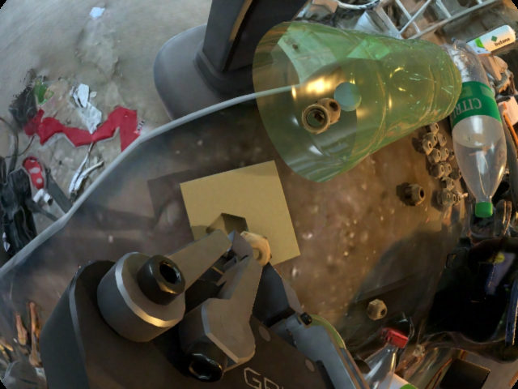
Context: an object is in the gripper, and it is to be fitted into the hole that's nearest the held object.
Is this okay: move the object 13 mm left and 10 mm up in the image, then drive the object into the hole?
No. Tilt the object's tail end 2° right and 3° up in the image, pivoting on its leading end. Then make that move, and push it straight in.
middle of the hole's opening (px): [228, 235]
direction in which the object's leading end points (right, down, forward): [-0.22, 0.04, 0.97]
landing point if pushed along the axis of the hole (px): [246, 248]
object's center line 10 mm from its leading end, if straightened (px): [252, 252]
